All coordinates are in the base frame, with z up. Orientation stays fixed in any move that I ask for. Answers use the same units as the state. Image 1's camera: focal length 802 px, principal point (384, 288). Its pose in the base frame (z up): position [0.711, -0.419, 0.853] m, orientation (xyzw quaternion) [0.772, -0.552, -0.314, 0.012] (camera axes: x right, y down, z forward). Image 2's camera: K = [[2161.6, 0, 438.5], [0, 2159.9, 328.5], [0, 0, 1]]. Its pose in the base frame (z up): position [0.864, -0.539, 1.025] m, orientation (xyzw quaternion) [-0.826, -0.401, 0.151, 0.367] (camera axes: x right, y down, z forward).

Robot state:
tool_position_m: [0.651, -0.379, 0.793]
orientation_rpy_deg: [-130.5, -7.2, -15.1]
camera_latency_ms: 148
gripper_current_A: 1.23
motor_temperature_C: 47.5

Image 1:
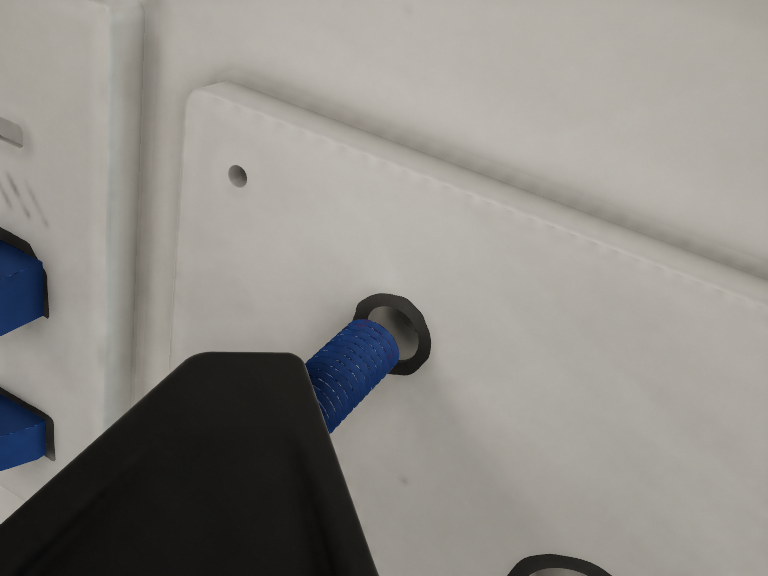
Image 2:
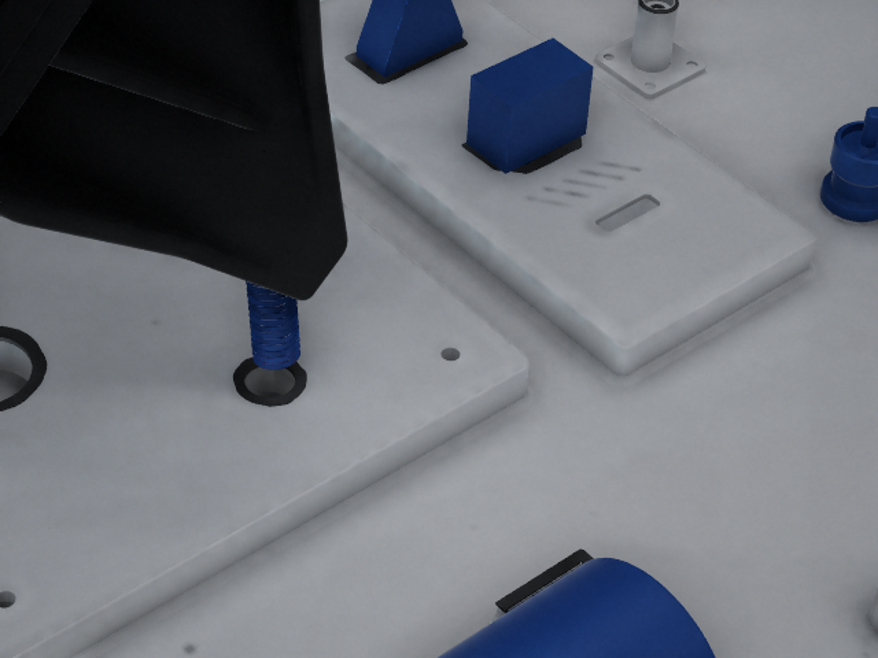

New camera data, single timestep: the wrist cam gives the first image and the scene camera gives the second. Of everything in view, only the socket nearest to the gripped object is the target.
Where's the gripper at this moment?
[0.651, -0.379, 0.793]
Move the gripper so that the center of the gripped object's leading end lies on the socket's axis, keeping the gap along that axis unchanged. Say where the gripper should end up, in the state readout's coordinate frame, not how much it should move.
[0.647, -0.377, 0.793]
